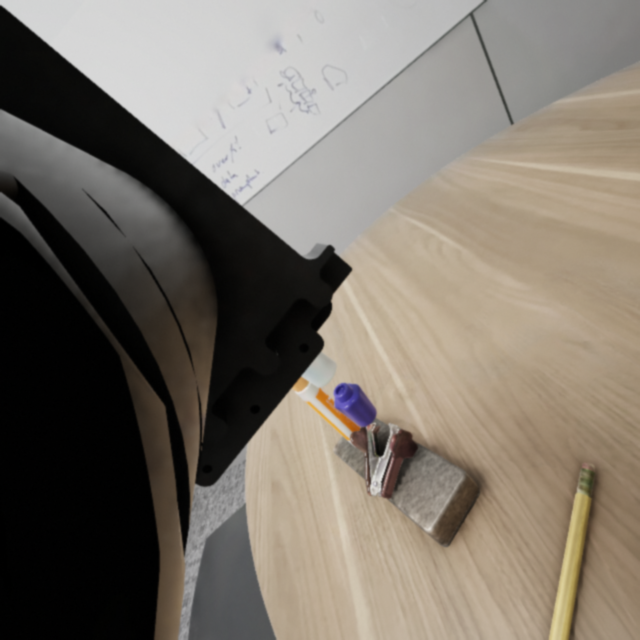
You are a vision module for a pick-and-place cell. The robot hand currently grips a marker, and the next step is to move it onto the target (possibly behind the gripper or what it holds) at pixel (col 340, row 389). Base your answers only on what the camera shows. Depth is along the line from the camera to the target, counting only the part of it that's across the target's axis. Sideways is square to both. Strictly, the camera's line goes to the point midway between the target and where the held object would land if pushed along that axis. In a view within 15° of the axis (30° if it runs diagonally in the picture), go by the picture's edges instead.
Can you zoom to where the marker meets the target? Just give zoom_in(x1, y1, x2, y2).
zoom_in(300, 340, 400, 440)
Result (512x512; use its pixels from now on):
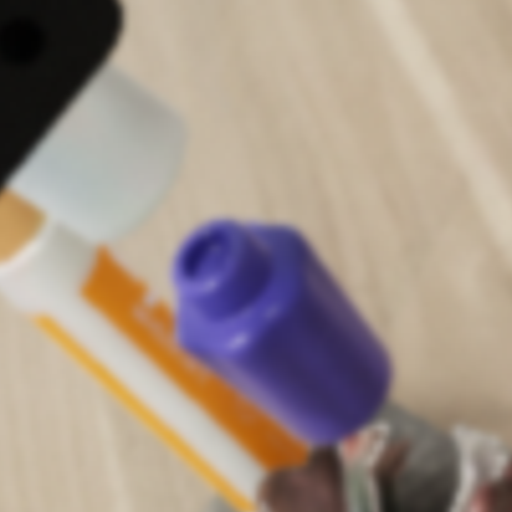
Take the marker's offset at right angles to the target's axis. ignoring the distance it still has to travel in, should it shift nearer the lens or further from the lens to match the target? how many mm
further from the lens, 3 mm
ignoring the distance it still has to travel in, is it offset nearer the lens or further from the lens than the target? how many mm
nearer the lens, 3 mm
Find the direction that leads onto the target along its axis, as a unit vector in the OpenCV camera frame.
[0.59, 0.67, 0.45]
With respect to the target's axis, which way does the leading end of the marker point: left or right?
Right
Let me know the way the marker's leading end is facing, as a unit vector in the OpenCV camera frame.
[0.73, 0.56, 0.40]
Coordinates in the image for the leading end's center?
(133, 174)
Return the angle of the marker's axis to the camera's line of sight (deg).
61
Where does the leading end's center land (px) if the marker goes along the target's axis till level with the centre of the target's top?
(220, 262)
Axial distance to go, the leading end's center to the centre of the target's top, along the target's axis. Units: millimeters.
17 mm
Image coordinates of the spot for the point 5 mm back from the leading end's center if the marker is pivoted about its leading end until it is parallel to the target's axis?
(106, 147)
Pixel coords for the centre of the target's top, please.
(206, 253)
